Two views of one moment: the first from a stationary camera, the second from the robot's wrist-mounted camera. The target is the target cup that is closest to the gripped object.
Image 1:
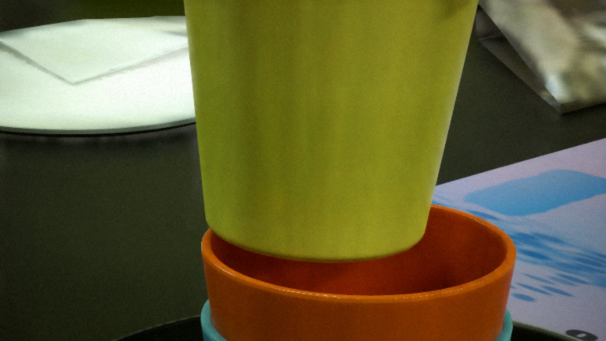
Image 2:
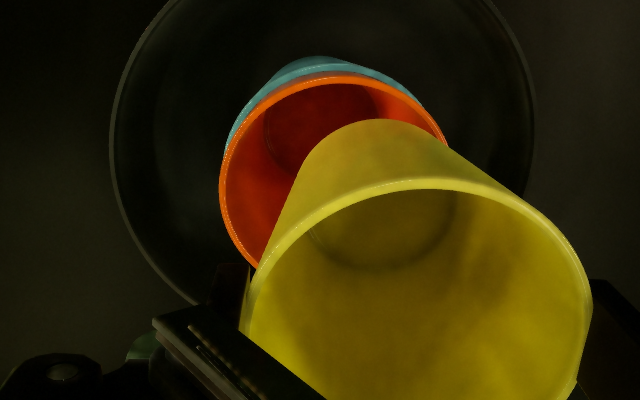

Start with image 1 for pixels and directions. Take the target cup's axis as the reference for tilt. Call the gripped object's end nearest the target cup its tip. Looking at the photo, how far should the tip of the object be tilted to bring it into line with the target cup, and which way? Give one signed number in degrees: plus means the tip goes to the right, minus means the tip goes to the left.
2°
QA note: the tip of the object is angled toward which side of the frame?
Left
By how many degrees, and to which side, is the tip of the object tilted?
2° to the left
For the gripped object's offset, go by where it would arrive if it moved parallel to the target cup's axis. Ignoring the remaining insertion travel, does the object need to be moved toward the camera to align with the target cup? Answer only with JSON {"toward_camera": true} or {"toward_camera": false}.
{"toward_camera": true}
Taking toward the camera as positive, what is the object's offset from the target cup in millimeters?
-6.2 mm
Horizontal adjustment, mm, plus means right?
11.1 mm
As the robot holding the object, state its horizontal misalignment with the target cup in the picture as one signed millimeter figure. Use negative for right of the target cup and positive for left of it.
+11.1 mm
